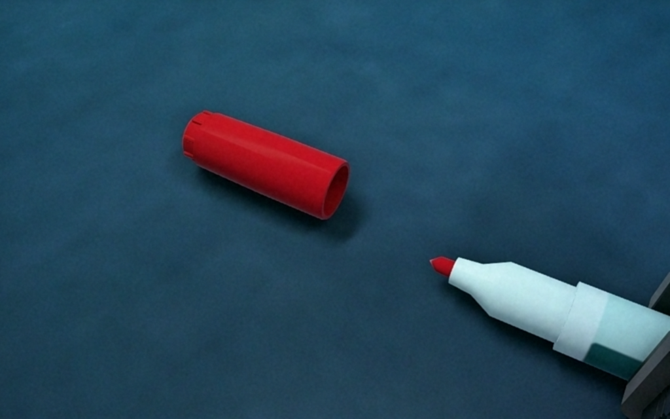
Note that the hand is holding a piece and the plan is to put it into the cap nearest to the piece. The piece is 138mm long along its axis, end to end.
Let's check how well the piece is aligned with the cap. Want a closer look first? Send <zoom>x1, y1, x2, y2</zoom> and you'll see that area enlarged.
<zoom>220, 30, 540, 350</zoom>
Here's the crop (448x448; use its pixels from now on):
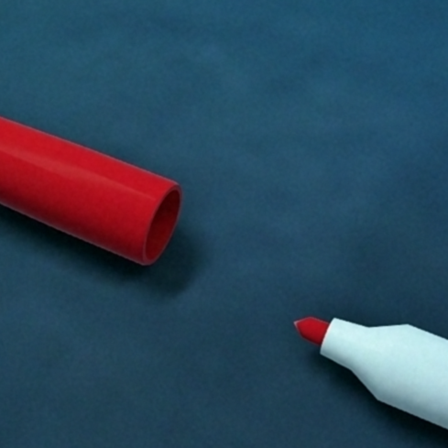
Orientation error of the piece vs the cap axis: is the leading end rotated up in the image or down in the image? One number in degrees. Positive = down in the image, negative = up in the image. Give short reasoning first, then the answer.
Leading end at [293, 322]
20 mm back along its center line: [401, 365]
If it were straight, that would be at [400, 366]
The difference has a component of 1.5 px up in the image
At about 5.8 px/mm, that's 1.5 / 5.8 = 0.3 mm
Its rear end leans asin(0.3 / 20) = 1° that way, so its leading end points down in the image
So: 1
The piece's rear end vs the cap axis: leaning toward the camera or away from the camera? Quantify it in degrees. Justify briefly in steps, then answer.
If it were straight, the piece would be seen about 83° from end-on
It's seen about 81° from end-on
Its rear end leans 83 - 81 = 2° toward the camera, so its leading end points away from the camera
So: toward, 2°
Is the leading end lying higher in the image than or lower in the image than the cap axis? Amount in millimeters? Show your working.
Leading end at [293, 322], cap at [162, 225]
Gap along the axis ≈ 30.2 mm
Pushed straight in, it lands at [144, 260]
Its miss has a component of 39.4 px down in the image
Scale that way ≈ 5.28 px/mm
Offset = 39.4 / 5.28 = 7.5 mm
So: lower, 7.5 mm
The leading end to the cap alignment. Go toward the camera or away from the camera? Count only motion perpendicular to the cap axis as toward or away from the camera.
away
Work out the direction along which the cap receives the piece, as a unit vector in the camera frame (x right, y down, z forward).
[-0.89, -0.36, 0.28]
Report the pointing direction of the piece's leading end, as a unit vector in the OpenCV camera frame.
[-0.88, -0.35, 0.31]
